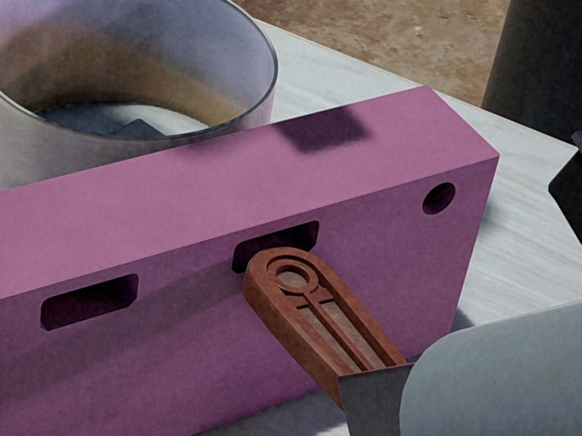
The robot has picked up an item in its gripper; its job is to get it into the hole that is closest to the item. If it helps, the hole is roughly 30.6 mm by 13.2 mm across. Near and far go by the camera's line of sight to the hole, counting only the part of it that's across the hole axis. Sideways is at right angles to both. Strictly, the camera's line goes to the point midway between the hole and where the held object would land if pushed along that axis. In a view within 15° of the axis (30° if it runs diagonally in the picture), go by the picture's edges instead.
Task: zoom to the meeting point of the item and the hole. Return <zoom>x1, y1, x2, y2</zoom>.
<zoom>170, 170, 420, 420</zoom>
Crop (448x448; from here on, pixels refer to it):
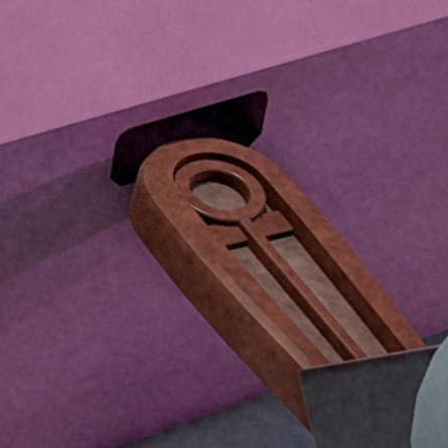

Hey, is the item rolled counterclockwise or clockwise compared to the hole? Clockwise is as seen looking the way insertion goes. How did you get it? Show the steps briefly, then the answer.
Across its leading end, its midline runs from [141, 163] to [201, 151]
Matched to the hole, that would run from [141, 166] to [202, 148]
So it's rolled about 7° clockwise
=> Clockwise

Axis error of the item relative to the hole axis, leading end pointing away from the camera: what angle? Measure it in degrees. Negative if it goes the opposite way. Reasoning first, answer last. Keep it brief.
Leading end at [171, 157]
50 mm back along its center line: [332, 348]
If it were straight, that would be at [330, 349]
The difference has a component of 0.0 px closer to the camera
At about 3.32 px/mm, that's 0.0 / 3.32 = 0.0 mm
Its rear end leans asin(0.0 / 50) = 0° that way
=> 0

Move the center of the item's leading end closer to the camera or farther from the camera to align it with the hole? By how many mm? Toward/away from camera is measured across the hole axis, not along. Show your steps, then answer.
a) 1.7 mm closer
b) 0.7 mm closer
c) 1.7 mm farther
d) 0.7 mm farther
Leading end at [171, 157], hole at [189, 138]
Gap along the axis ≈ 0.2 mm
Pushed straight in, it lands at [171, 156]
Its miss has a component of 2.3 px farther from the camera
Scale that way ≈ 3.53 px/mm
Offset = 2.3 / 3.53 = 0.7 mm
=> b

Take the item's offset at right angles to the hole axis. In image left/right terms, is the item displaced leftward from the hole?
Yes
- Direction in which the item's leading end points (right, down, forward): [-0.52, -0.59, 0.61]
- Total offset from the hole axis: 4.5 mm
